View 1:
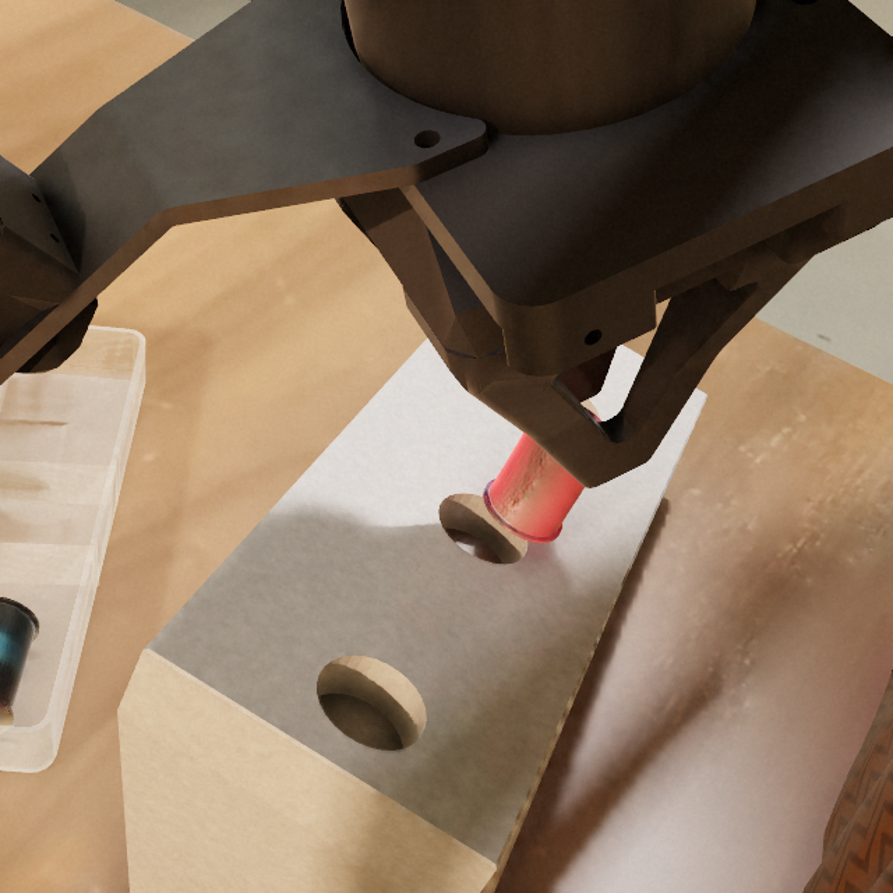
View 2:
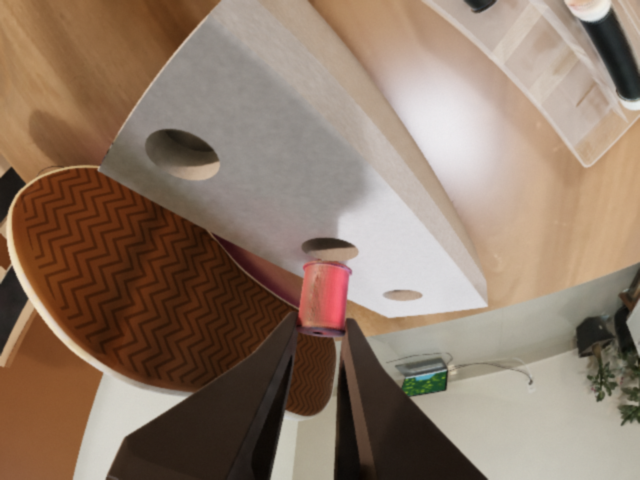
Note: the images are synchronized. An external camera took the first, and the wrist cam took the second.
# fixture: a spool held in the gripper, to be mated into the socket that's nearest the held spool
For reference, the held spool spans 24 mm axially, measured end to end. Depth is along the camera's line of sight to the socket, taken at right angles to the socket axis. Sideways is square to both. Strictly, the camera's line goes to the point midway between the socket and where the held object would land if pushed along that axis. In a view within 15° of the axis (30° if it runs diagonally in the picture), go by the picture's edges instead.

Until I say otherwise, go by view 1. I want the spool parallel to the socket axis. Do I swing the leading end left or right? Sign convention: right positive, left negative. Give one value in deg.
1

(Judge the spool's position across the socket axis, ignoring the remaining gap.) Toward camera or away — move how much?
6 mm toward the camera.
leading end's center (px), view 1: [521, 512]
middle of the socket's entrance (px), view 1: [484, 527]
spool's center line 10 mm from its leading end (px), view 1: [543, 477]
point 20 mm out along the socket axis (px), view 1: [526, 454]
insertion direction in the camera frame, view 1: [-0.39, 0.74, 0.55]
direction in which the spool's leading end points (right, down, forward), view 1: [-0.41, 0.73, 0.55]
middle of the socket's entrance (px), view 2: [329, 250]
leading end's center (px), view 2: [327, 268]
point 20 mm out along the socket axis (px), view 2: [323, 306]
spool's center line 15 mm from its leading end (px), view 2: [323, 308]
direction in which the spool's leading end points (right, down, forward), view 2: [0.12, -0.90, 0.42]
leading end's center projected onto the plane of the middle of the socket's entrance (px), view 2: [328, 258]
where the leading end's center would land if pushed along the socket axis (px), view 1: [513, 526]
